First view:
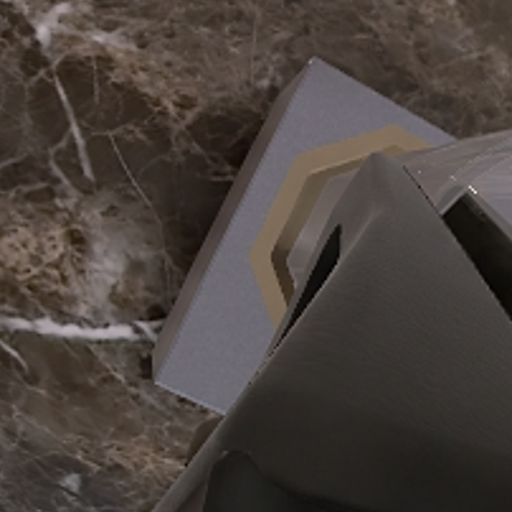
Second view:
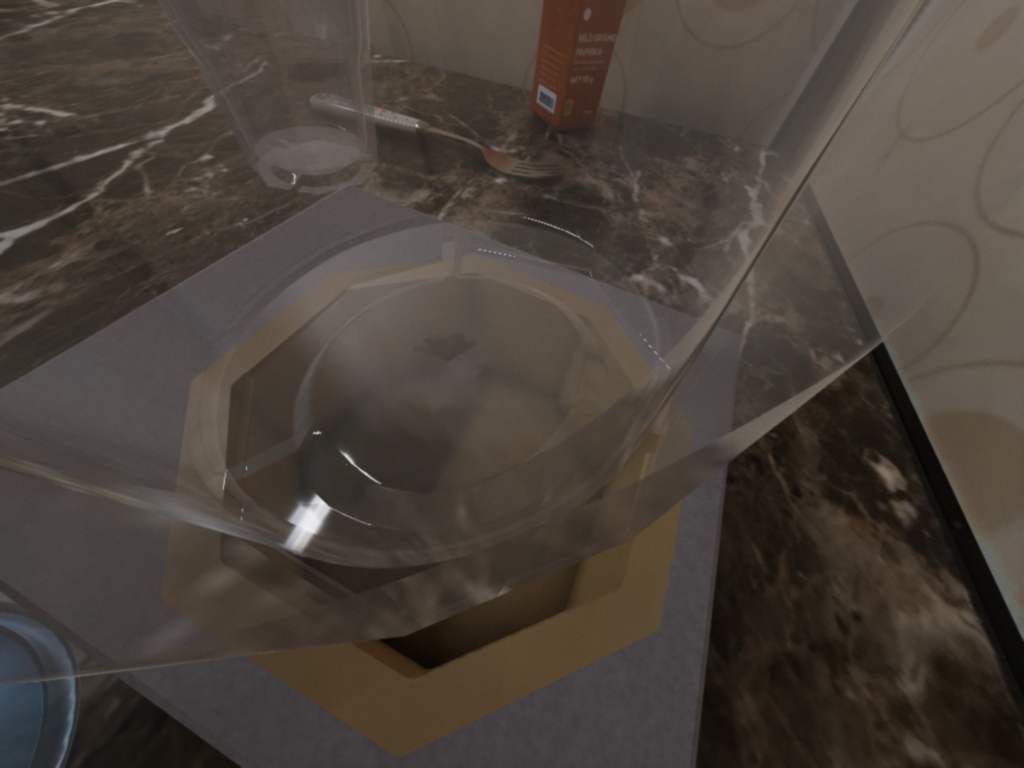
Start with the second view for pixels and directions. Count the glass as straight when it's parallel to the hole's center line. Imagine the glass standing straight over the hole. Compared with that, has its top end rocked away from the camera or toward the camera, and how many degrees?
Away from the camera, 3 degrees.

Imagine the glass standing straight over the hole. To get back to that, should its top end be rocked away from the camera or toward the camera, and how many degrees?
Toward the camera, 3 degrees.

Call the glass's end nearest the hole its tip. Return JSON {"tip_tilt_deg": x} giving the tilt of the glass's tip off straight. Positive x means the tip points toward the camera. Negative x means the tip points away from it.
{"tip_tilt_deg": 3}

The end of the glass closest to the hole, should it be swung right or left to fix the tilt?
It should be swung left.

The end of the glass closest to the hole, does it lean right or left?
It leans right.

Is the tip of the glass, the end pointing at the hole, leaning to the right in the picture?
Yes
